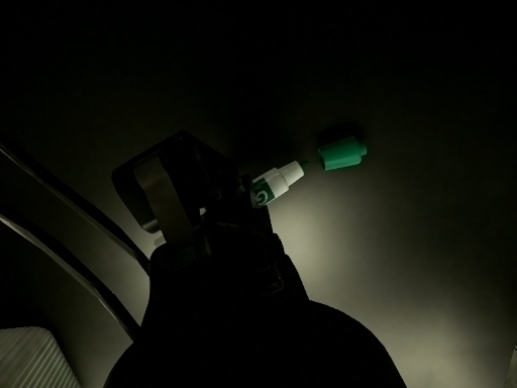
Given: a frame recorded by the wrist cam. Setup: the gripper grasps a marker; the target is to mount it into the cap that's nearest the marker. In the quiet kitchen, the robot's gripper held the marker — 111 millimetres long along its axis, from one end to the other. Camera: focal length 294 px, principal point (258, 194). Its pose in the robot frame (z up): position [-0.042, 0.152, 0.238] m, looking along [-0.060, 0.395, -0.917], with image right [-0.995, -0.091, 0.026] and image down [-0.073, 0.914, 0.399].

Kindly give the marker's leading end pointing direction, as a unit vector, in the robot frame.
[-0.81, -0.53, -0.25]
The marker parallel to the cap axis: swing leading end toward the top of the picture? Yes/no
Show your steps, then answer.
Leading end at (308, 162)
30 mm back along its center line: (269, 185)
If it were straight, that would be at (264, 174)
The difference has a component of 12.6 px toward the bottom of the picture
At about 1.51 px/mm, that's 12.6 / 1.51 = 8.3 mm
Its tail end leans asin(8.3 / 30) = 16° that way, so its leading end points toward the top of the picture
Final answer: no
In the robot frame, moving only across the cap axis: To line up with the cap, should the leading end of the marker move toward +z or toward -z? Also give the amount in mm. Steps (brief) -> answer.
Move toward the bottom of the picture ≈ 0.2 mm, along [-0.33, 0.88, 0.34]
Move further from the camera ≈ 2.1 mm, along [-0.12, 0.32, -0.94]
z: 0.2 × 0.34 + 2.1 × -0.94 = -1.9 mm
Final answer: -z, 1.9 mm
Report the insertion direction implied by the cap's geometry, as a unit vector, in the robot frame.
[-0.94, -0.35, 0.00]
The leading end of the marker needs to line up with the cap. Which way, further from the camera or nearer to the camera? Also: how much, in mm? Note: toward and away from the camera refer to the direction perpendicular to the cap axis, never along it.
Unclear from this view: somewhere between 2.0 mm nearer and 16.0 mm further. A closer look or another angle would help.
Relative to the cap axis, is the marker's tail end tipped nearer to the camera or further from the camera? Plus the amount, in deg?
nearer, 10 degrees
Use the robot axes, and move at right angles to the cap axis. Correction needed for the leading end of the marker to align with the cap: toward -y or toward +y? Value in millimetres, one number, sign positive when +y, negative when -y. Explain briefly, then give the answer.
Move toward the bottom of the picture ≈ 0.2 mm, along [-0.33, 0.88, 0.34]
Move further from the camera ≈ 2.1 mm, along [-0.12, 0.32, -0.94]
y: 0.2 × 0.88 + 2.1 × 0.32 = 0.8 mm
Final answer: 0.8
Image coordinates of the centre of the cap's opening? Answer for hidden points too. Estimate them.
(321, 159)
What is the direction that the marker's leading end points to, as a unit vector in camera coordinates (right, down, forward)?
[0.85, -0.52, 0.07]
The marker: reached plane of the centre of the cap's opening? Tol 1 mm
no
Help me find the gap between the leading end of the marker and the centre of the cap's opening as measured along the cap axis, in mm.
9.2 mm
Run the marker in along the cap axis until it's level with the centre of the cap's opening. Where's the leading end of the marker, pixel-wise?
(322, 158)
